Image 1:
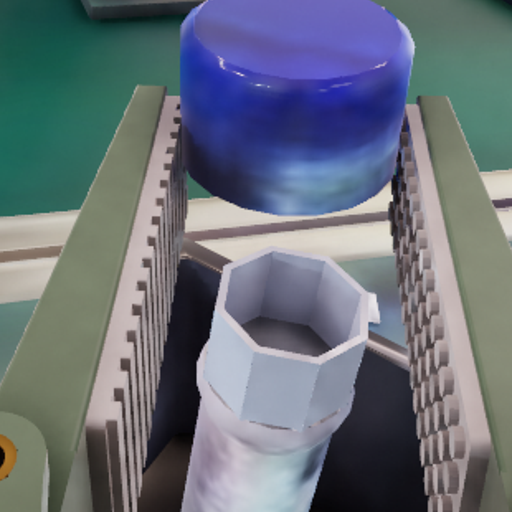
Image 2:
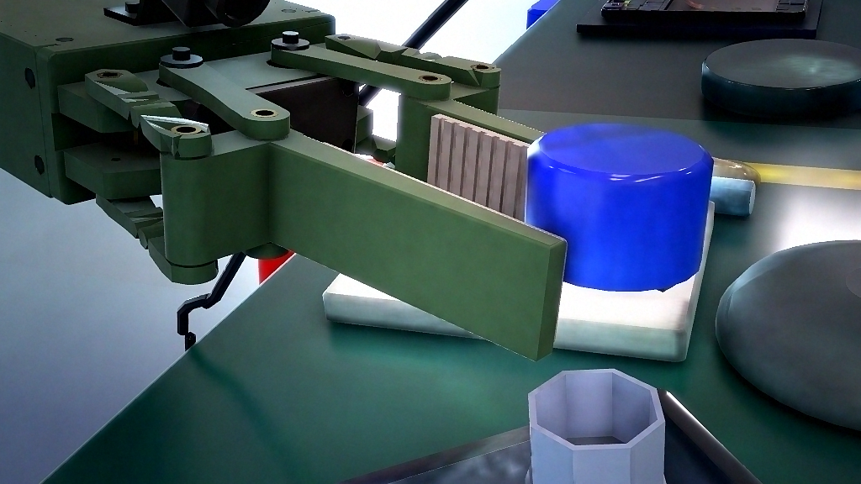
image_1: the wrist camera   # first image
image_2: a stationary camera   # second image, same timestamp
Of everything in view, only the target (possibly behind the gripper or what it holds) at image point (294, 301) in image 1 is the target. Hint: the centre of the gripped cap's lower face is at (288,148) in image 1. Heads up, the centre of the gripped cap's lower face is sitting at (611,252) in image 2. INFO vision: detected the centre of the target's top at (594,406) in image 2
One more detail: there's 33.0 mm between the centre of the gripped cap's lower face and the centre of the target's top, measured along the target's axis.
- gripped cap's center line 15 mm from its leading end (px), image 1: (294,65)
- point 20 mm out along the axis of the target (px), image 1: (314,215)
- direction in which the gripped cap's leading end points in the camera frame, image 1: [-0.05, 0.84, 0.55]
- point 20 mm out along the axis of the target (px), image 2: (593,324)
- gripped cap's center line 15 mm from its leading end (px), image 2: (617,180)
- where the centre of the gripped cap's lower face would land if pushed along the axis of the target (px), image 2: (611,390)
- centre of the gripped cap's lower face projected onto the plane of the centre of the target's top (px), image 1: (256,297)
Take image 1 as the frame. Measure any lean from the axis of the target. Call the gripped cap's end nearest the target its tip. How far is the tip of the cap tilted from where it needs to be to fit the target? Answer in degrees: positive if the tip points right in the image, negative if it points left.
+6°
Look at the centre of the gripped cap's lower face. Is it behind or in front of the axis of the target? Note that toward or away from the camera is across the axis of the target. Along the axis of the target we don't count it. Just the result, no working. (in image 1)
in front
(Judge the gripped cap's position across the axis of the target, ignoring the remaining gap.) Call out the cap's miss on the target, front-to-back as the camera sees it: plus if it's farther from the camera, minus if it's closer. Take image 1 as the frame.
-1.3 mm
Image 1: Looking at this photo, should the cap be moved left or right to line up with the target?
It should be moved right.
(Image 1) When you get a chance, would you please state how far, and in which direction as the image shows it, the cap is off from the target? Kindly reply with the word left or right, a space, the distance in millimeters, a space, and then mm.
left 6.6 mm
